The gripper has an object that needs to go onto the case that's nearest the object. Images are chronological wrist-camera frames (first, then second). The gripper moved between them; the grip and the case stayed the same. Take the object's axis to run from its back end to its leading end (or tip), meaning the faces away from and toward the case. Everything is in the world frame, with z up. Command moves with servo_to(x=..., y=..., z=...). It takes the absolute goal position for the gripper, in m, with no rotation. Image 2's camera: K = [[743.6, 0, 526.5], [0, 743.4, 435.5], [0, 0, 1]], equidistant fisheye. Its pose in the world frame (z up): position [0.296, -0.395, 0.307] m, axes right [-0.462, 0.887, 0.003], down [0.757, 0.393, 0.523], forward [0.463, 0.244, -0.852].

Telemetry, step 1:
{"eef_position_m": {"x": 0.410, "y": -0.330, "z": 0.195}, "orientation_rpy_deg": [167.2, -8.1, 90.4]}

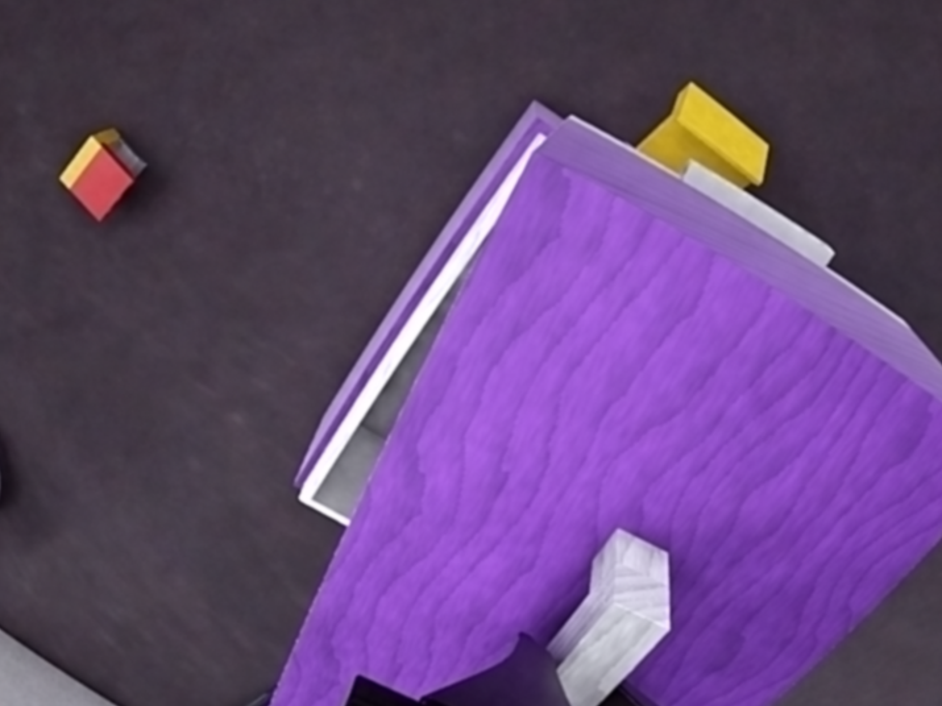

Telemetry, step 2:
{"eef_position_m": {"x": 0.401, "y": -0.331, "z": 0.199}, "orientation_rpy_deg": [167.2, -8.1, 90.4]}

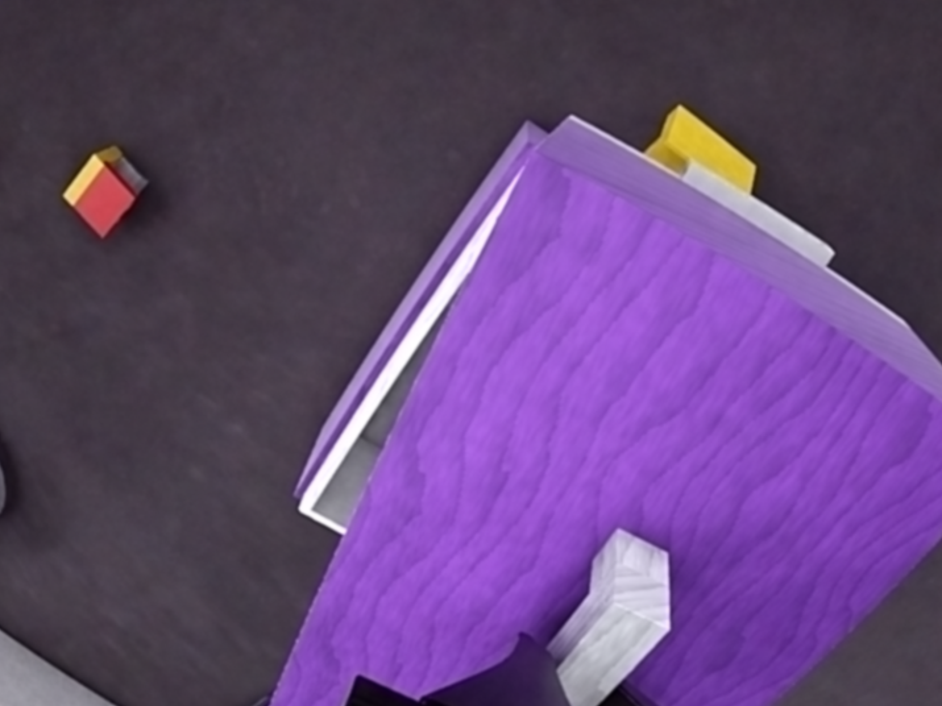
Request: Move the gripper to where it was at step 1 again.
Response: servo_to(x=0.410, y=-0.330, z=0.195)

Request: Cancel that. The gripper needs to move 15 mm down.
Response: servo_to(x=0.401, y=-0.331, z=0.184)
